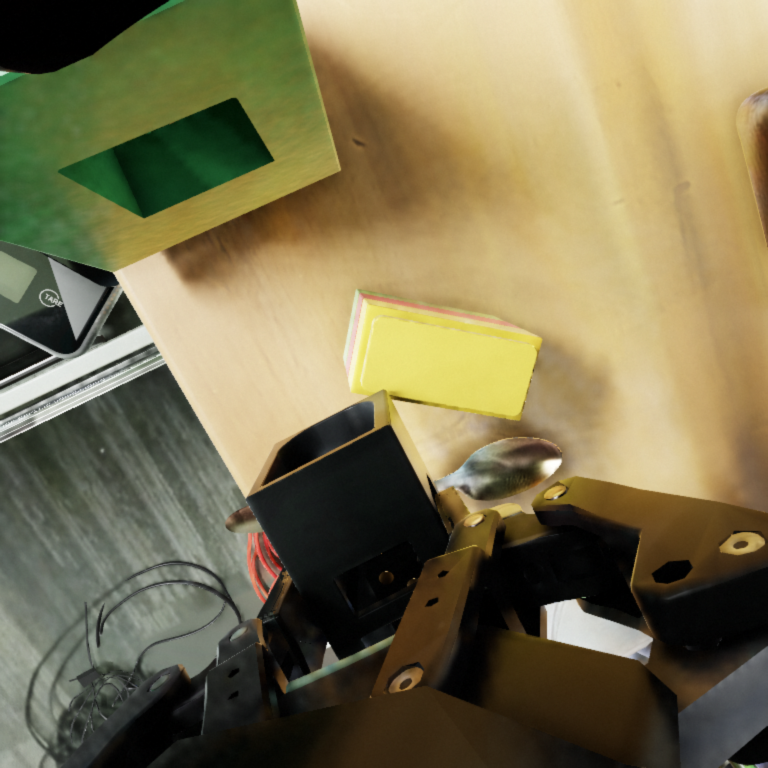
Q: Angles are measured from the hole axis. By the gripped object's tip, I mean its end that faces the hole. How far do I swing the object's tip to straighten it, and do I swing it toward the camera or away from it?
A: 7.9°, away from the camera
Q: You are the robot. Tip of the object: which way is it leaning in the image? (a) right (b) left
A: b
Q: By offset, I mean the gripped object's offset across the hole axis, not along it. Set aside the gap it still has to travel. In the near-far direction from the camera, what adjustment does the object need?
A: Move it nearer the camera.
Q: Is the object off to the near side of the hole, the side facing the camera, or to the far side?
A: far
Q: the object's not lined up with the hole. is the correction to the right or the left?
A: to the left
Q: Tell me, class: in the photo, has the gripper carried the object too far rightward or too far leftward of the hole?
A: It has carried it too far rightward.
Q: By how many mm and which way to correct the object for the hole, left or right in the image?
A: 5 mm left
